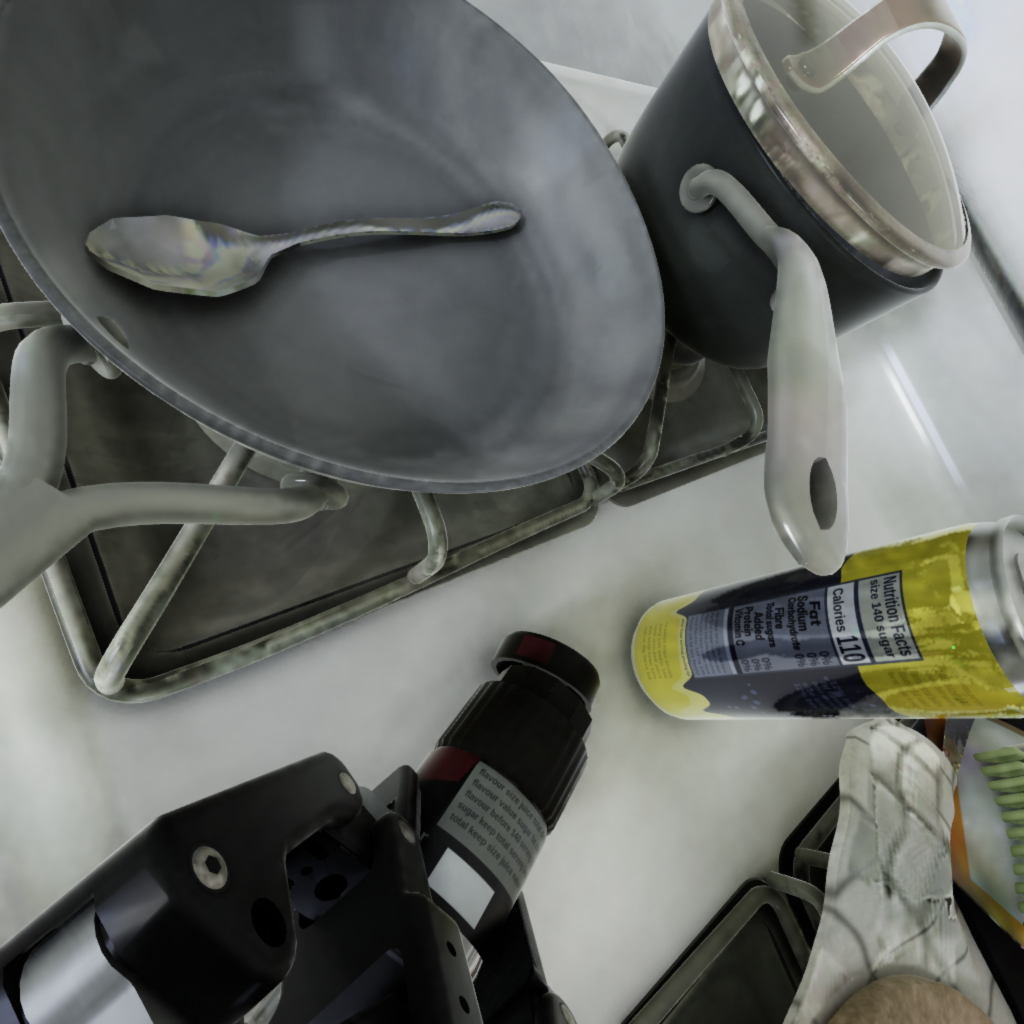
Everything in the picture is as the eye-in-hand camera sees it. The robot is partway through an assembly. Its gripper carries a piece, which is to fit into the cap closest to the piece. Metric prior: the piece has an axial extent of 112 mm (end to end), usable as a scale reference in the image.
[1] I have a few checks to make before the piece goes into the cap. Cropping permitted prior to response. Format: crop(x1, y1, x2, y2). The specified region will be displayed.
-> crop(280, 540, 750, 1010)
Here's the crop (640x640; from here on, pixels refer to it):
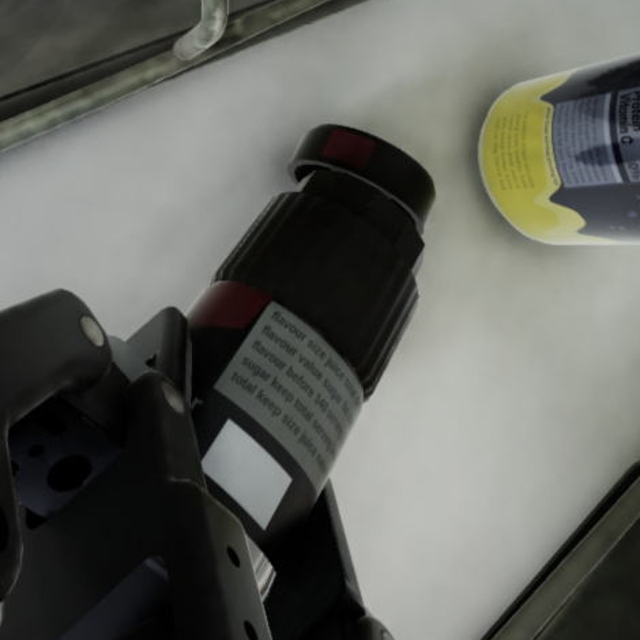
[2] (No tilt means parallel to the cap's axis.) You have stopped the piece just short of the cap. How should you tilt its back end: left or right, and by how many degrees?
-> Right, 8°
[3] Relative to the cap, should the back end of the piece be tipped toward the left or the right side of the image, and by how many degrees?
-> Toward the right side, 8 degrees
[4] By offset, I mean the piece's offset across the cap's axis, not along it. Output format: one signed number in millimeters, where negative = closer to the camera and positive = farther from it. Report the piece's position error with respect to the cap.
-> -19.3
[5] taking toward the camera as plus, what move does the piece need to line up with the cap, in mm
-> -19.3 mm
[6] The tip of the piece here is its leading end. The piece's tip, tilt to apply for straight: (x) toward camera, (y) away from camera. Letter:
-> x
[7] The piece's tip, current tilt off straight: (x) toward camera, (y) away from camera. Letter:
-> y
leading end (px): (360, 221)
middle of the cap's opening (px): (353, 200)
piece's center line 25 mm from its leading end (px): (307, 305)
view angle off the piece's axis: 62 degrees
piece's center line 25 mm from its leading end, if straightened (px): (318, 319)
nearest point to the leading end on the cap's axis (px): (339, 233)
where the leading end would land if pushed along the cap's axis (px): (376, 185)
